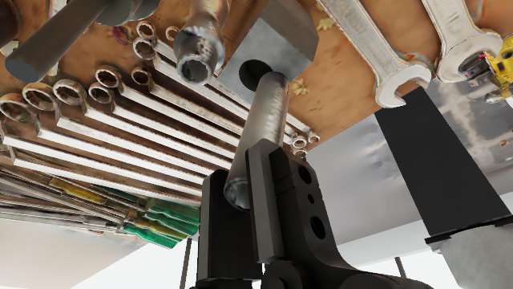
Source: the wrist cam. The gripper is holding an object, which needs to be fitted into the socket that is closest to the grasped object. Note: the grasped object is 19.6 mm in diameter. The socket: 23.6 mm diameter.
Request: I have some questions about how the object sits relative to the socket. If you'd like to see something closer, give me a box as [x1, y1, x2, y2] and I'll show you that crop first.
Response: [190, 30, 350, 190]
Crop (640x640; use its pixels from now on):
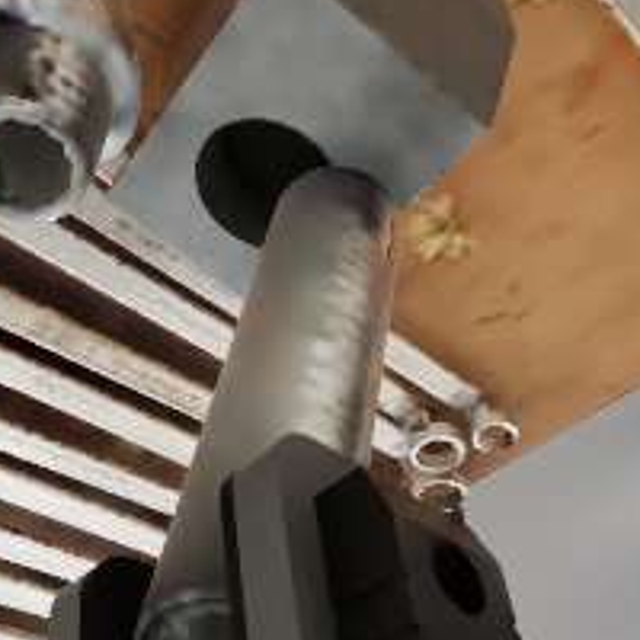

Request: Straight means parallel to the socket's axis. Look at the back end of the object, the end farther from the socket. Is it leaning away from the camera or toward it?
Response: Toward it

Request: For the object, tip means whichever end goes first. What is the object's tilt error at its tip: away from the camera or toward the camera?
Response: The tip is off by 12.5° away from the camera.

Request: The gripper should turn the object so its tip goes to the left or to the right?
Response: So the tip goes to the right.

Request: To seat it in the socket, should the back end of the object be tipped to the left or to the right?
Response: left

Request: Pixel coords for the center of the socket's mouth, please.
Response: (266, 188)

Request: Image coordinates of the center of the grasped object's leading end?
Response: (337, 228)

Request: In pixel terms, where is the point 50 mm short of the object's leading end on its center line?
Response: (293, 416)

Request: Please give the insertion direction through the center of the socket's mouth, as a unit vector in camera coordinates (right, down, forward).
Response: [0.28, -0.72, 0.63]

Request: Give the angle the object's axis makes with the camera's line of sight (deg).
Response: 25.7 degrees

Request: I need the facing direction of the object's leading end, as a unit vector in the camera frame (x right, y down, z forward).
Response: [0.16, -0.61, 0.78]

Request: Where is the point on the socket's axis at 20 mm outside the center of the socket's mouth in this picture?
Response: (227, 265)

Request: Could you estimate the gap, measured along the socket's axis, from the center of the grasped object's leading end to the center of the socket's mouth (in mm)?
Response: 3 mm

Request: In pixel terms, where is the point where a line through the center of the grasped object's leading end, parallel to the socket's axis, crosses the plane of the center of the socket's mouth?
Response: (342, 215)

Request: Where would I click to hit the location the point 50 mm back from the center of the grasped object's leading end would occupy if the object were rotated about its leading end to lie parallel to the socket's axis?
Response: (240, 464)
